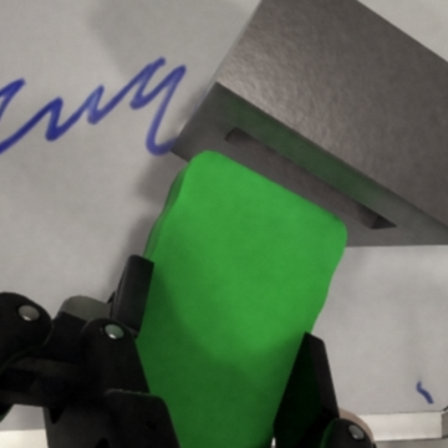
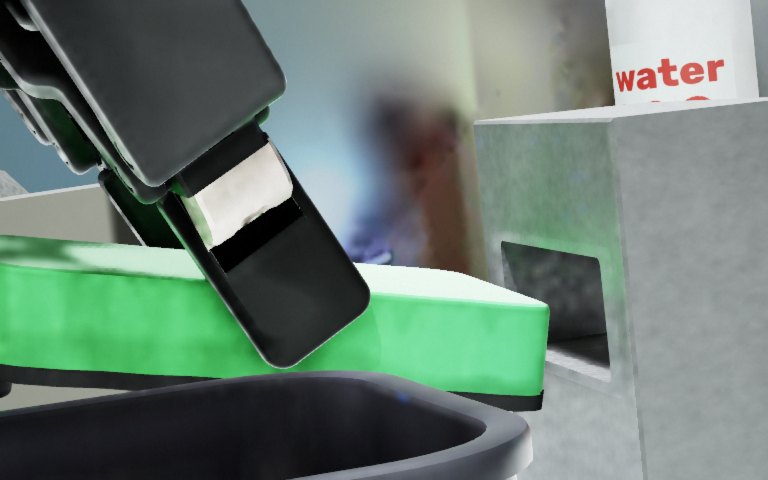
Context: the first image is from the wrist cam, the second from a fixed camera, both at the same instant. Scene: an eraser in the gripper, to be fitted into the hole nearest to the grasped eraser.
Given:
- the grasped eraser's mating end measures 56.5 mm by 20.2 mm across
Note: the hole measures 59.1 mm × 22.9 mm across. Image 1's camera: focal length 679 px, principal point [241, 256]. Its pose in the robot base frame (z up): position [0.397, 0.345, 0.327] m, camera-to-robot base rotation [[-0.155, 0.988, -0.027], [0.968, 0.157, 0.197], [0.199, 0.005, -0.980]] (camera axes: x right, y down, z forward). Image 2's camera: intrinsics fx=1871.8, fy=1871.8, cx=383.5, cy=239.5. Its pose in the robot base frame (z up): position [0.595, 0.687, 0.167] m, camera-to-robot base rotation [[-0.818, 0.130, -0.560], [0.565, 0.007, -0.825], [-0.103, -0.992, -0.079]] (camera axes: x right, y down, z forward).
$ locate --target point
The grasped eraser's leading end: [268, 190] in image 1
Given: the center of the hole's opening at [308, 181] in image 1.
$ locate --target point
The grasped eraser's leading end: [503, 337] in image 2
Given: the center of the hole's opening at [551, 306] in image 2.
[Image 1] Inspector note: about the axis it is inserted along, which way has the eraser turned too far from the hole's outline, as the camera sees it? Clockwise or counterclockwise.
clockwise

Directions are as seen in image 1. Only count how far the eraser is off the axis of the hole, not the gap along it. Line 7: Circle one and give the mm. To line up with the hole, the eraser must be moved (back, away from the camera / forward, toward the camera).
Forward, toward the camera, 4 mm

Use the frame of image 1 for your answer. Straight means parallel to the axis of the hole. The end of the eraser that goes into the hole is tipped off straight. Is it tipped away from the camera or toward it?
away

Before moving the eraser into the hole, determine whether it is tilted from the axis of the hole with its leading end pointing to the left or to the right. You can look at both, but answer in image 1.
left

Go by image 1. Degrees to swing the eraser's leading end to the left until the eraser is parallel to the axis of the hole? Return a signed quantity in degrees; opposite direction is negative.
-7

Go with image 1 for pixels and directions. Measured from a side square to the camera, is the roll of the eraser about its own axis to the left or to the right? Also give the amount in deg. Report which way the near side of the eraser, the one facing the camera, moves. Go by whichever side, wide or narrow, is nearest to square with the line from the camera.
right, 15°

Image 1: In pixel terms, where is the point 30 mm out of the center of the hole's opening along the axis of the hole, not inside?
[262, 264]

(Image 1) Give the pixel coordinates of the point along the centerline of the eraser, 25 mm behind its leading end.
[240, 260]

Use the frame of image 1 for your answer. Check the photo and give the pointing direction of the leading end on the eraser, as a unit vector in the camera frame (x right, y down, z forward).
[0.36, -0.89, 0.27]

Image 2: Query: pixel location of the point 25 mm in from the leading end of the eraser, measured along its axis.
[385, 330]

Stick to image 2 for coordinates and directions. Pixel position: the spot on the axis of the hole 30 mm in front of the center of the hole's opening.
[403, 326]

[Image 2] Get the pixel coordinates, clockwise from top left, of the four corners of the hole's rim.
[499, 240], [600, 258], [611, 383], [510, 347]

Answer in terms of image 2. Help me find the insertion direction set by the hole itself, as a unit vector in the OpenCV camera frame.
[0.96, -0.12, 0.24]

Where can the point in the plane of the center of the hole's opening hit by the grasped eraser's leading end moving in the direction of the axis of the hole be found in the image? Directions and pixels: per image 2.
[539, 332]

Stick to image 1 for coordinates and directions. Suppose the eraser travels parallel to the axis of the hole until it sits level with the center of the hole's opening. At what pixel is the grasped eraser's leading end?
[280, 169]

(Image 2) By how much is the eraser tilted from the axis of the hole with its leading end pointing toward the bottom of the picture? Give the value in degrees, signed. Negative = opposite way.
11

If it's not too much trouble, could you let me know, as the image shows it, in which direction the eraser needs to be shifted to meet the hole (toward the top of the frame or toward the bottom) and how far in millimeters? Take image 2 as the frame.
Toward the top of the frame, 5 mm

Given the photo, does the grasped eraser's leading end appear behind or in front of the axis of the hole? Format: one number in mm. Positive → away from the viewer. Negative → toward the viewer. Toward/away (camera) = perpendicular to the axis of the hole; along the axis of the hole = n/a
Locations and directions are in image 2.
10

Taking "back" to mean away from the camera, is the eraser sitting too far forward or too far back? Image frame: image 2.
too far back
